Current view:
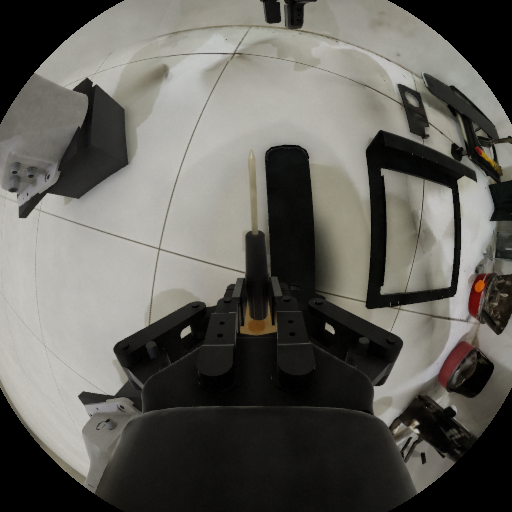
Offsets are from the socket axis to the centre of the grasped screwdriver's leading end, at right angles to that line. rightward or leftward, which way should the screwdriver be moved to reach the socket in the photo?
leftward

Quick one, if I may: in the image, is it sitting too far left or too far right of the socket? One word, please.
right

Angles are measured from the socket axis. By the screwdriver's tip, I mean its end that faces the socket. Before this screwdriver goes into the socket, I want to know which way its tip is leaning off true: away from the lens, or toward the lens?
Away from the lens

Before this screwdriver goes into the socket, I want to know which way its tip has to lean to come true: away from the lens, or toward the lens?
Toward the lens

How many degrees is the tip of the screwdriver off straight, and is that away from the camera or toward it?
8°, away from the camera

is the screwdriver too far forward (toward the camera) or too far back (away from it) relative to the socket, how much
too far forward, 6.3 mm

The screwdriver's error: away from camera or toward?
Toward the camera.
